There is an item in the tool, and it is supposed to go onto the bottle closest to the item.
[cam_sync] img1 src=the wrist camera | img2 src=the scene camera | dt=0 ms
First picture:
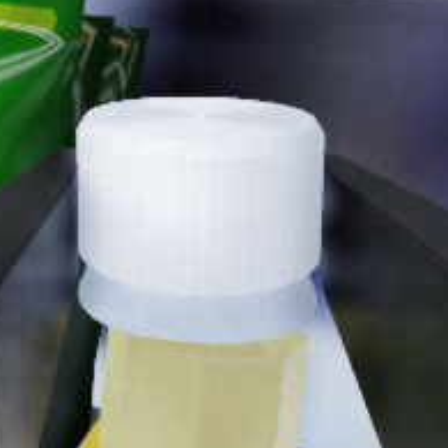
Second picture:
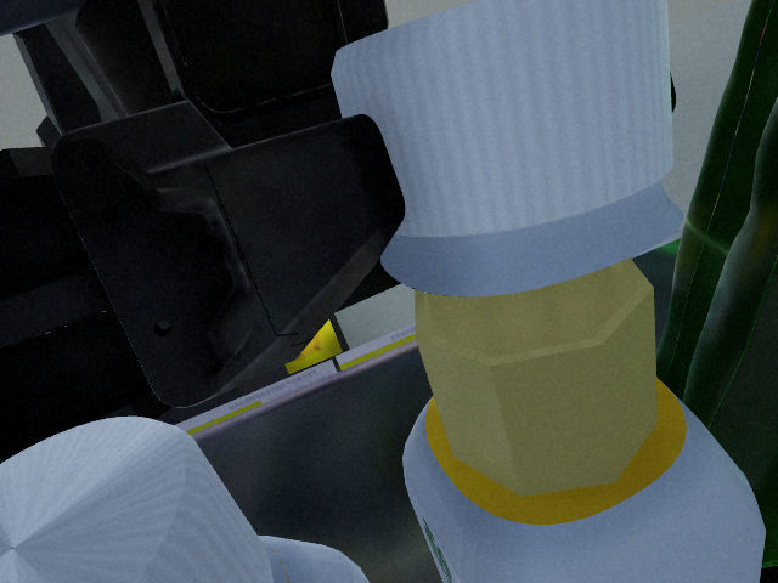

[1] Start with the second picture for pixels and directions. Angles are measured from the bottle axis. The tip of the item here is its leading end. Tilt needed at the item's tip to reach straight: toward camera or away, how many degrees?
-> Away, 8°
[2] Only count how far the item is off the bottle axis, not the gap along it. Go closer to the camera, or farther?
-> Closer.
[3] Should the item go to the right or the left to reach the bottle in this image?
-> The left
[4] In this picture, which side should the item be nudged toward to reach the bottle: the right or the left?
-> It should be nudged toward the left.
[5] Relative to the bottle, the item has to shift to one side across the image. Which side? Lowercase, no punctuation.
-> left
